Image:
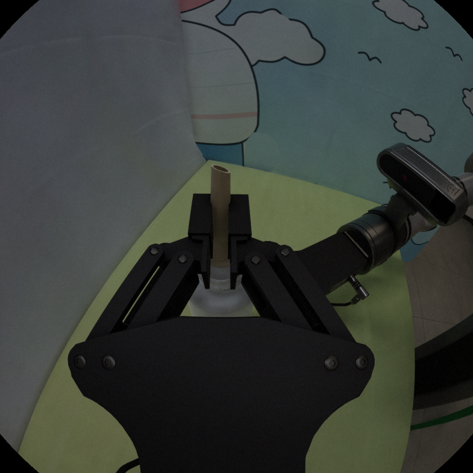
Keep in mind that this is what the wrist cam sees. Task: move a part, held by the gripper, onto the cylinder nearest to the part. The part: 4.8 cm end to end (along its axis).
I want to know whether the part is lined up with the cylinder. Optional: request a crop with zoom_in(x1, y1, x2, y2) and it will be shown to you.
zoom_in(160, 140, 340, 320)
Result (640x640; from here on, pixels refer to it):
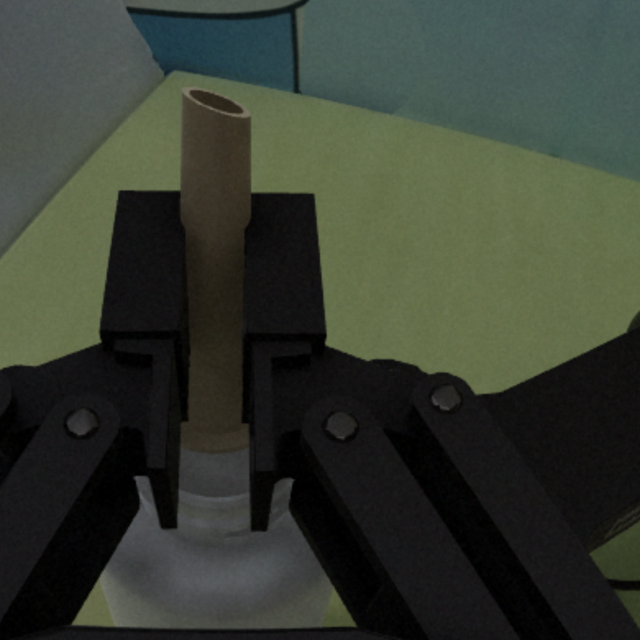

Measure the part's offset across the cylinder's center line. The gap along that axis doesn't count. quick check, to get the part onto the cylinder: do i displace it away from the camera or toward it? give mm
toward the camera, 6.5 mm

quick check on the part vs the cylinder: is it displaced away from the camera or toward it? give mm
away from the camera, 6.5 mm

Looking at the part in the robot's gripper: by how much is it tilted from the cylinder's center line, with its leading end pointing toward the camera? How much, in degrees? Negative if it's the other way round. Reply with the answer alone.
-4

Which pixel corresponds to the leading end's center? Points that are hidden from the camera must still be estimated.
(215, 387)

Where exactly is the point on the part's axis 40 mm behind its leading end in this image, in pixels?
(215, 154)

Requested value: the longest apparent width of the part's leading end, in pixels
154 px

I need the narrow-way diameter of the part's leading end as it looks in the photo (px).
125 px

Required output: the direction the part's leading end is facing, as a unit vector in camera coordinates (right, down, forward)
[-0.06, 0.63, 0.78]

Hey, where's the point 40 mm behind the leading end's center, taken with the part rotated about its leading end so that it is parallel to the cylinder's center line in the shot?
(218, 140)
